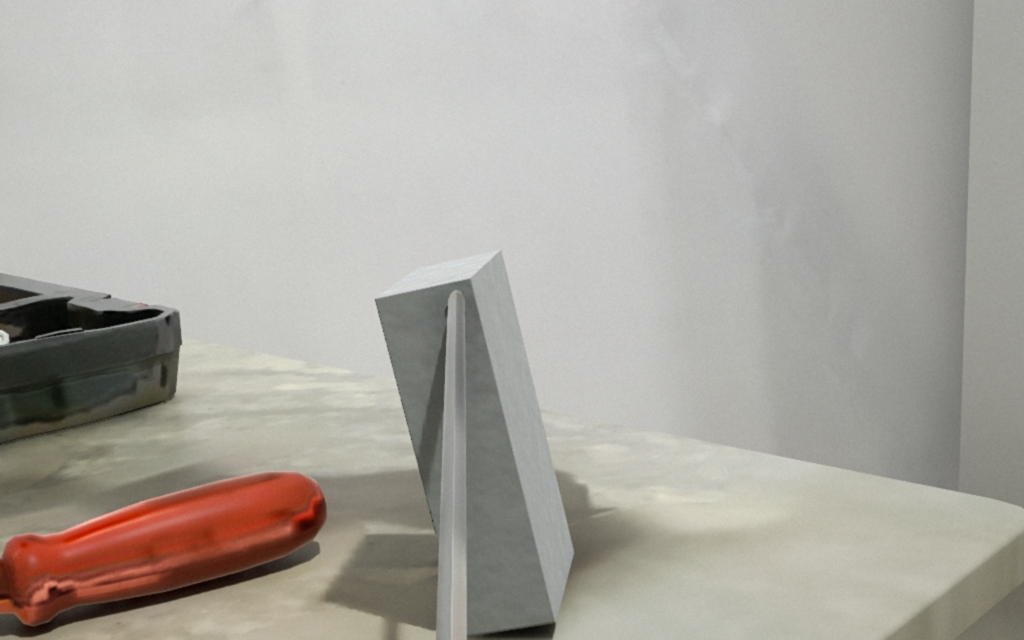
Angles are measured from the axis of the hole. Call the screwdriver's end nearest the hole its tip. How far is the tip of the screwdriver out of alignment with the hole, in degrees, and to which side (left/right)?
11 degrees, left

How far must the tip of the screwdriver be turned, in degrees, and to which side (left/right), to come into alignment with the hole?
11 degrees, right

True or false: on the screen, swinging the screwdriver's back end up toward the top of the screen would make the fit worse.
False

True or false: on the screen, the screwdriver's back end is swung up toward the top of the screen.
False

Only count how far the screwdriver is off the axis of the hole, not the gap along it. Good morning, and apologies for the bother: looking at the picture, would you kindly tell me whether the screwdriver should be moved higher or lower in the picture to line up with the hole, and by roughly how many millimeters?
Lower, by 5.3 mm
